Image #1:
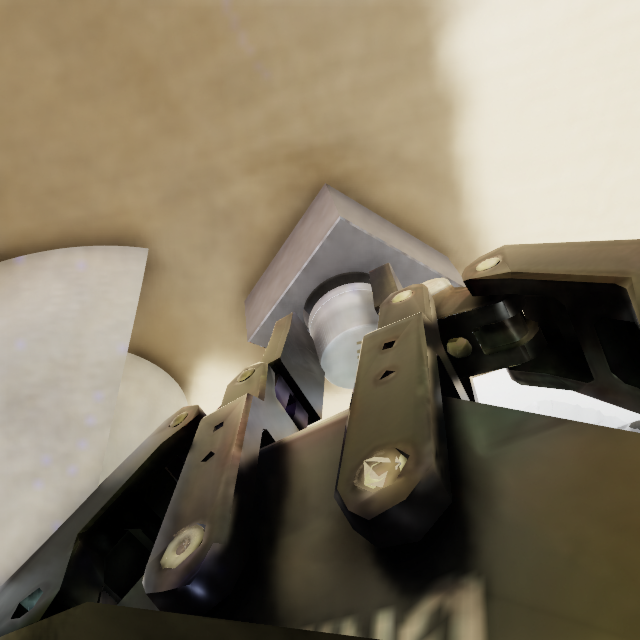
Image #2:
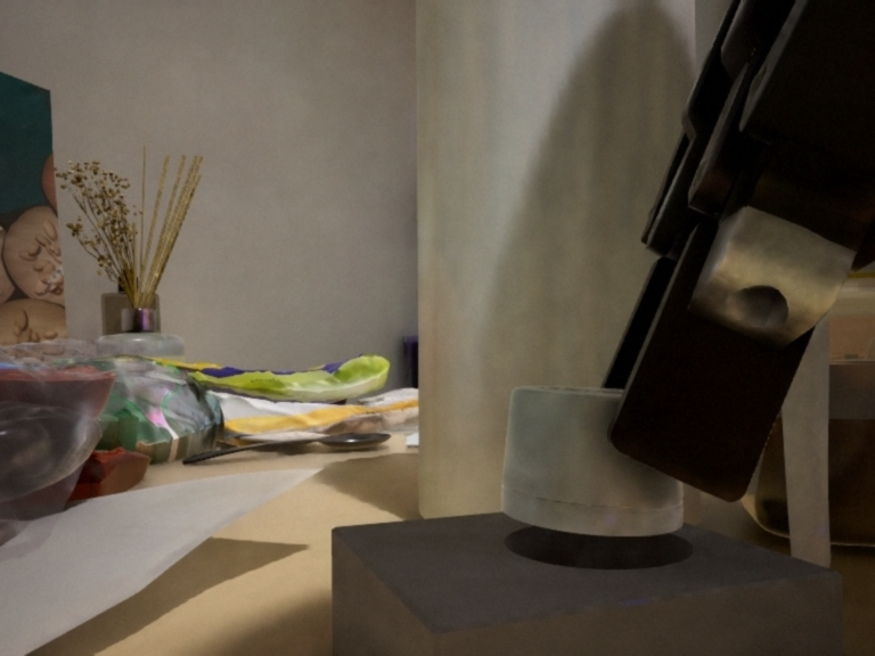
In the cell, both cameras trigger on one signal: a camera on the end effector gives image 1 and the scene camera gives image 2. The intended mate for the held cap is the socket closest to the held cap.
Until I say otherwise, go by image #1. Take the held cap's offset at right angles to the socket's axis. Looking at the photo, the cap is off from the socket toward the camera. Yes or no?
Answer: No
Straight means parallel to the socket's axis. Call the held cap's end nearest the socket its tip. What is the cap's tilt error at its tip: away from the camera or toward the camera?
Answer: The tip is off by 3° away from the camera.
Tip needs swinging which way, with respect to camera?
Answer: Toward the camera.
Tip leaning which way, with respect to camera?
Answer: Away from the camera.
